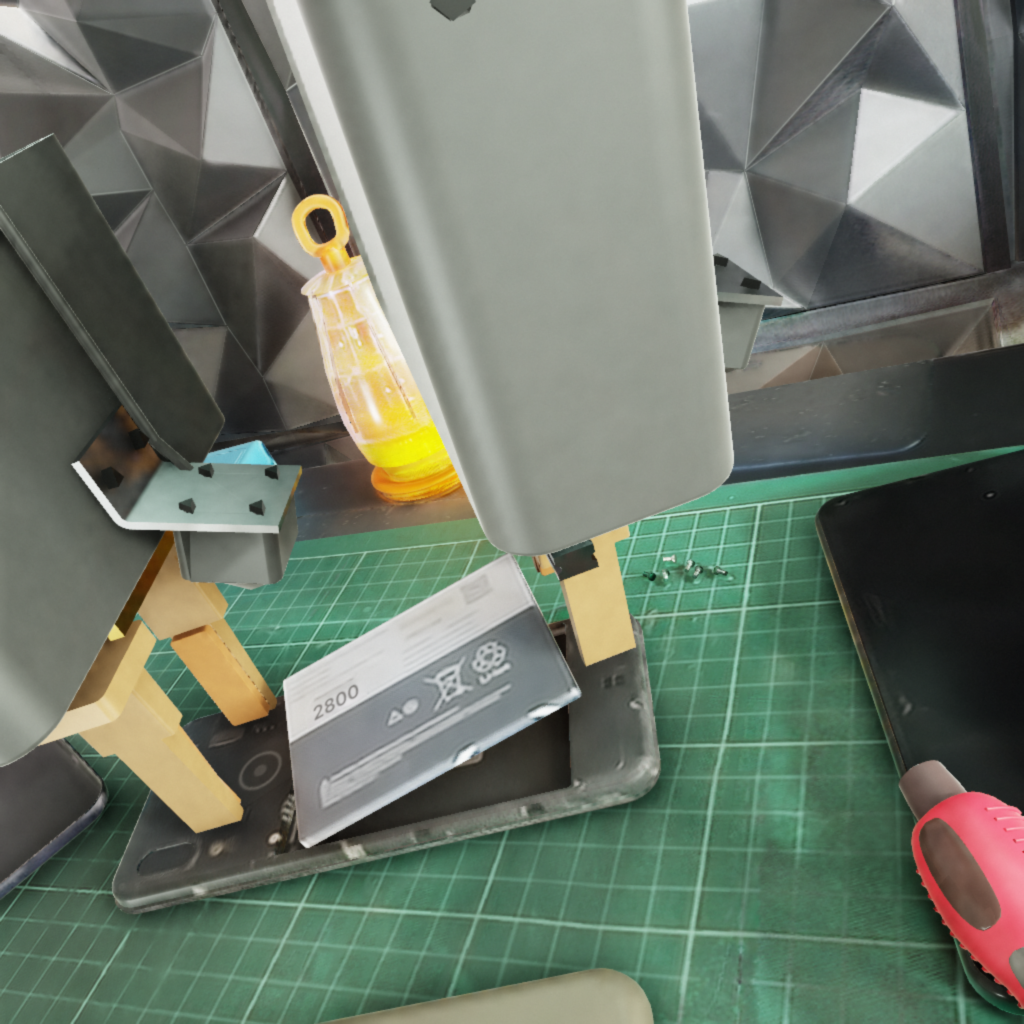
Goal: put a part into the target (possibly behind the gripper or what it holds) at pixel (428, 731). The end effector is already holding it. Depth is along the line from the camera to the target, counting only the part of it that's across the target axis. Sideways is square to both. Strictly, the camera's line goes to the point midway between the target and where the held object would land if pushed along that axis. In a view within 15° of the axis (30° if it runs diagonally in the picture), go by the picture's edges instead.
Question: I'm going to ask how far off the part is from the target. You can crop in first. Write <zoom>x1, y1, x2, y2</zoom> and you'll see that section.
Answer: <zoom>120, 394, 750, 1024</zoom>
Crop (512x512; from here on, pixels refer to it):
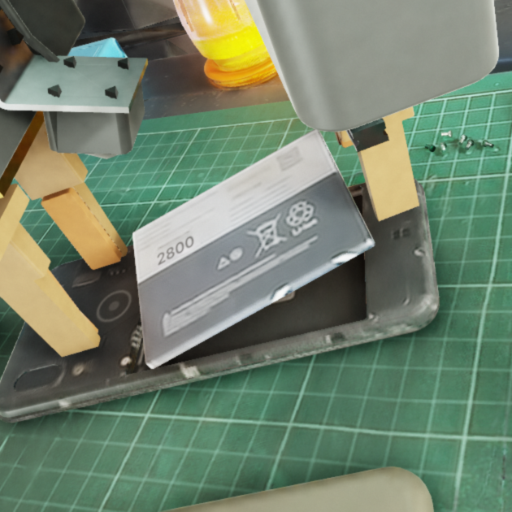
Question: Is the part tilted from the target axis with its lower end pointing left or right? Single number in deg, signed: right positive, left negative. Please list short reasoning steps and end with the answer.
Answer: Lower end at (245, 241)
10 mm back along its center line: (229, 223)
If it were straight, that would be at (232, 219)
The difference has a component of 4.5 px left
At about 3.2 px/mm, that's 4.5 / 3.2 = 1.4 mm
Its upper end leans asin(1.4 / 10) = 8° that way, so its lower end points right
=> 8
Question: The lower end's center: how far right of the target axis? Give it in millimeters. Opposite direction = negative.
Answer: 3.5
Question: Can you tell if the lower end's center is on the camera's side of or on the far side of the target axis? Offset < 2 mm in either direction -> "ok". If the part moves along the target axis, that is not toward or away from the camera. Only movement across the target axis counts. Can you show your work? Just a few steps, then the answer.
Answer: Lower end at (245, 241), target at (250, 274)
Gap along the axis ≈ 16.0 mm
Pushed straight in, it lands at (263, 275)
Its miss has a component of 8.0 px towards the camera
Scale that way ≈ 1.92 px/mm
Offset = 8.0 / 1.92 = 4.2 mm
=> Camera's side
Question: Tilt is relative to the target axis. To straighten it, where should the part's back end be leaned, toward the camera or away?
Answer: It should be leaned away from the camera.
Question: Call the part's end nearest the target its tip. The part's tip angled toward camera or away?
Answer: away
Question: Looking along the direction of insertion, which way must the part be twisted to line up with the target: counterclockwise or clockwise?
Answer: clockwise
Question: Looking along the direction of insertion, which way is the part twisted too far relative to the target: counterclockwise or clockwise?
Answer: counterclockwise
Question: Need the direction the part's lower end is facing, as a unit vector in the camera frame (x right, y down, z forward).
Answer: [0.43, 0.69, 0.58]
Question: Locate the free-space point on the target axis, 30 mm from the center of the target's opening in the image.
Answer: (214, 209)
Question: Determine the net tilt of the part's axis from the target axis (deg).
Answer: 9
